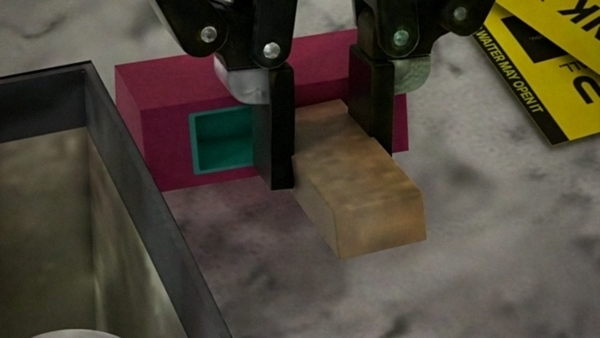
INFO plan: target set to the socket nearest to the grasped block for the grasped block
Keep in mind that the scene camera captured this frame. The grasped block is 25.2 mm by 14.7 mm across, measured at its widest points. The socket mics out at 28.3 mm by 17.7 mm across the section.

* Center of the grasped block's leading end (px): (303,128)
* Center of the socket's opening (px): (242,136)
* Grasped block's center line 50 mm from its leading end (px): (352,190)
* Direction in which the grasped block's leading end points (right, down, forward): [-0.27, -0.37, 0.89]
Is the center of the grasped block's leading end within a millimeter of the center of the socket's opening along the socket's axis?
Yes
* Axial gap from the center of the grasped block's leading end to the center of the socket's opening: 0.5 mm
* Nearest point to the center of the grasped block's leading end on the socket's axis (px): (242,137)
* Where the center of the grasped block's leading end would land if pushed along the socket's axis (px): (303,128)
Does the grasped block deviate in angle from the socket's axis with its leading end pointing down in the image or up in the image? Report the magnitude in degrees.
Up, 1°
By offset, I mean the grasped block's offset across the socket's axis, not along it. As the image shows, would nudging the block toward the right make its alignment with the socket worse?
Yes
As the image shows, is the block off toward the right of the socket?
Yes
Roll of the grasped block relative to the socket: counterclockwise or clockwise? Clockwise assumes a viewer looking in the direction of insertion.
Counterclockwise
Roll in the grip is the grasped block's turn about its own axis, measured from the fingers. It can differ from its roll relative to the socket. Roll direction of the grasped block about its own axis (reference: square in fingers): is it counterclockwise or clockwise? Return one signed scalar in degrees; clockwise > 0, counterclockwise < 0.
-8
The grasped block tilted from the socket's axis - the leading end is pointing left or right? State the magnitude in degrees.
0°
